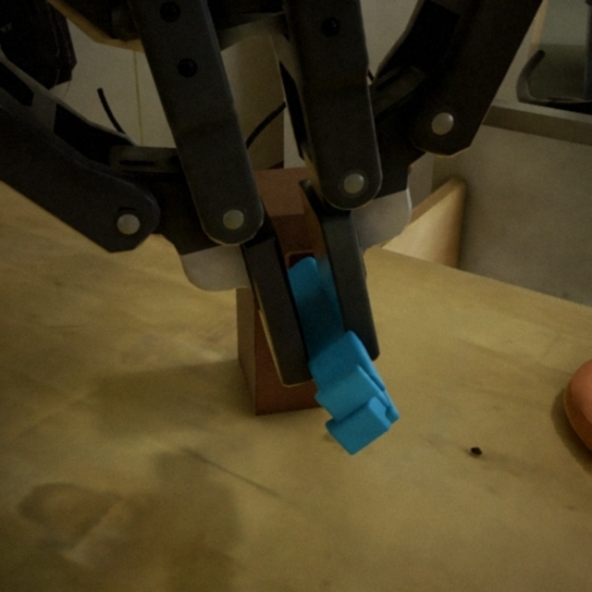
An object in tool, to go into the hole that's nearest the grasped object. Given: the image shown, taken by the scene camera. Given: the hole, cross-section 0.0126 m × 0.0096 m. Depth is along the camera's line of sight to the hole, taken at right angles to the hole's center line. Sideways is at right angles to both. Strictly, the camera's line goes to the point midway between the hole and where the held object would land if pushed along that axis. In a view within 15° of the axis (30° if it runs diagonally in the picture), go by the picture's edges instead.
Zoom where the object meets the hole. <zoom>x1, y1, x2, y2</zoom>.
<zoom>190, 210, 380, 400</zoom>
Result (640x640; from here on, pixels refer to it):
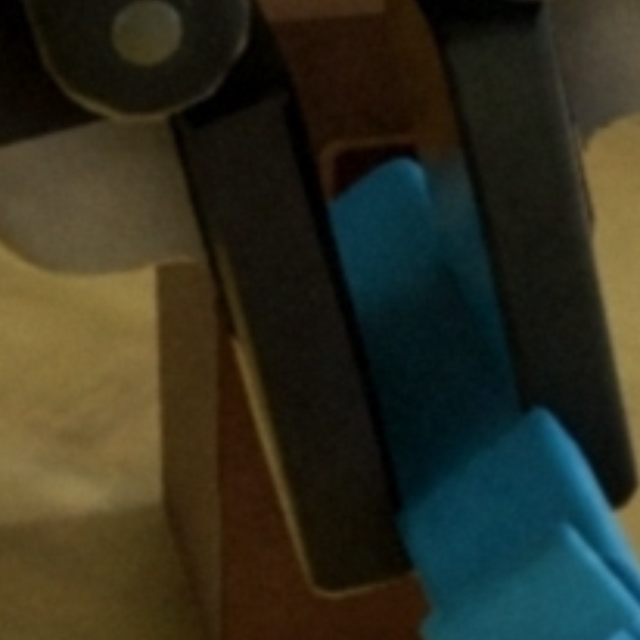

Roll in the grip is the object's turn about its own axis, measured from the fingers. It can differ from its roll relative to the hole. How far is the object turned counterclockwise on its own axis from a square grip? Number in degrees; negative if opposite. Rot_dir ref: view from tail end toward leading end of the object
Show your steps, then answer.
Across its leading end, its midline runs from [311, 277] to [434, 184]
Square in the fingers, that would run from [298, 254] to [445, 208]
So it's rolled about 23° counterclockwise
Answer: 23

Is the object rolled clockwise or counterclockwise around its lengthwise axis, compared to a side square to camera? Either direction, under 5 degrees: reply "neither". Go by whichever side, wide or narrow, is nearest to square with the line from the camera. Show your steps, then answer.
Across its leading end, its midline runs from [311, 277] to [434, 184]
Square to the camera, that would run from [303, 265] to [442, 197]
So it's rolled about 13° counterclockwise
Answer: counterclockwise

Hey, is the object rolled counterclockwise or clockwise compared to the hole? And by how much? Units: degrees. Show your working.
Across its leading end, its midline runs from [311, 277] to [434, 184]
Matched to the hole, that would run from [296, 239] to [447, 223]
So it's rolled about 36° counterclockwise
Answer: counterclockwise, 36 degrees

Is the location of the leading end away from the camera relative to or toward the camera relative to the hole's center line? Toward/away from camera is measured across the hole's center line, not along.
toward

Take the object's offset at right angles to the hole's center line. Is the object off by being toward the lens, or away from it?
Toward the lens, 3.6 mm.

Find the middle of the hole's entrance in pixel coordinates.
[413, 197]

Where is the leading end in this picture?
[372, 231]

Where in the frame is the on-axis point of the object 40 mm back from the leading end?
[518, 534]

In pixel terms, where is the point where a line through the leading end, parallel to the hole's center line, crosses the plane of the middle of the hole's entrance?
[349, 186]
